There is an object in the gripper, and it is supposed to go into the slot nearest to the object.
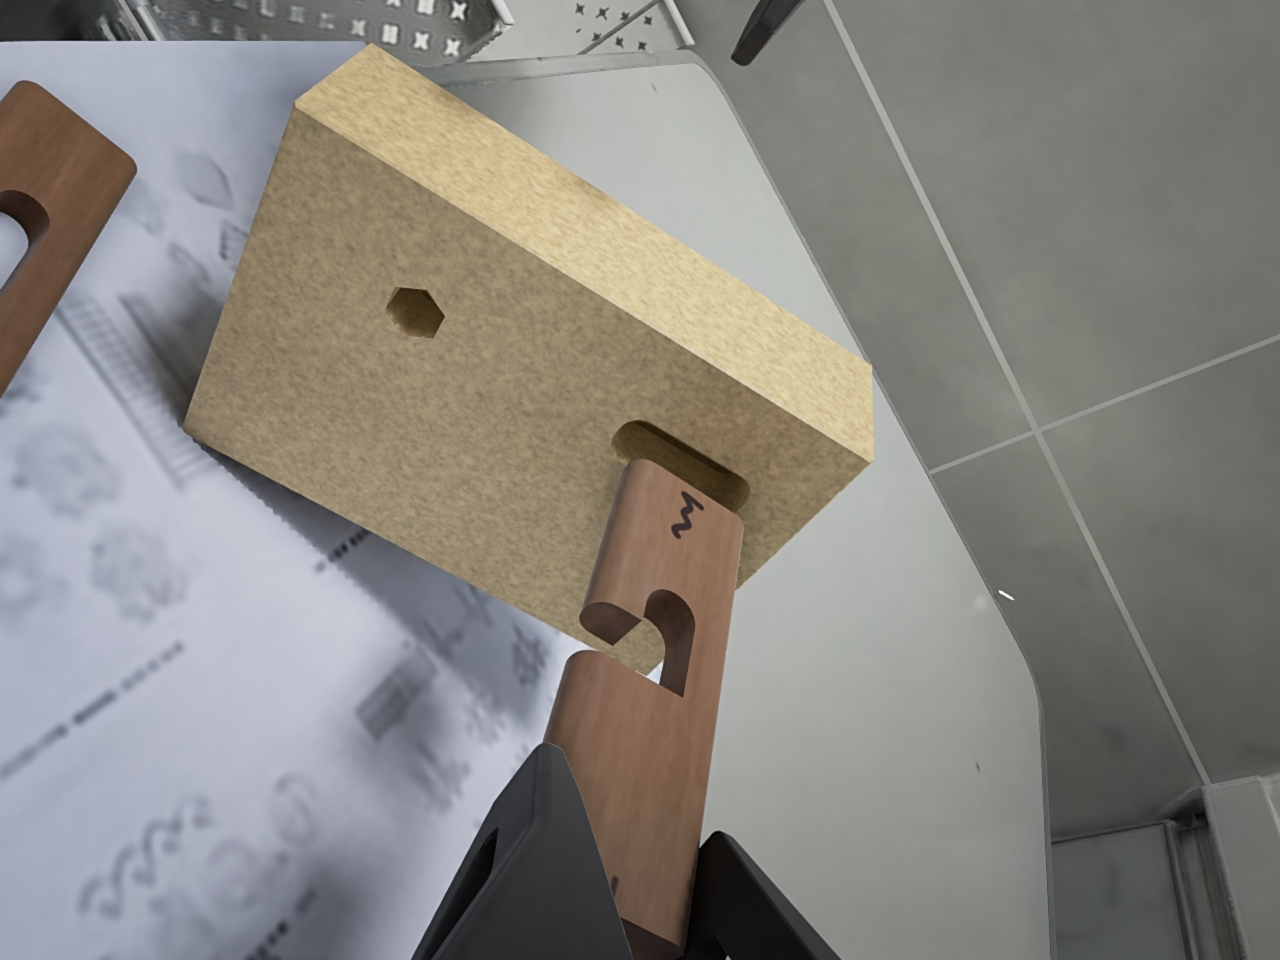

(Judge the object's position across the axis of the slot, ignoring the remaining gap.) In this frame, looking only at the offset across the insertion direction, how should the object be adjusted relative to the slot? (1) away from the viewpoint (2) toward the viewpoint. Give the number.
2
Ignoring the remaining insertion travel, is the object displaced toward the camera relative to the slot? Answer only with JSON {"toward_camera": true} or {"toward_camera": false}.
{"toward_camera": false}
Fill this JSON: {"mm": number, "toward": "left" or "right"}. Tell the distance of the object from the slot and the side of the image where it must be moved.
{"mm": 1.8, "toward": "left"}
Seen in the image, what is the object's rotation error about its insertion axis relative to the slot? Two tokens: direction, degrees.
clockwise 3
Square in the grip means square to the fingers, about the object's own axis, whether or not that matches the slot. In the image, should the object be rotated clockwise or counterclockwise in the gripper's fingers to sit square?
counterclockwise
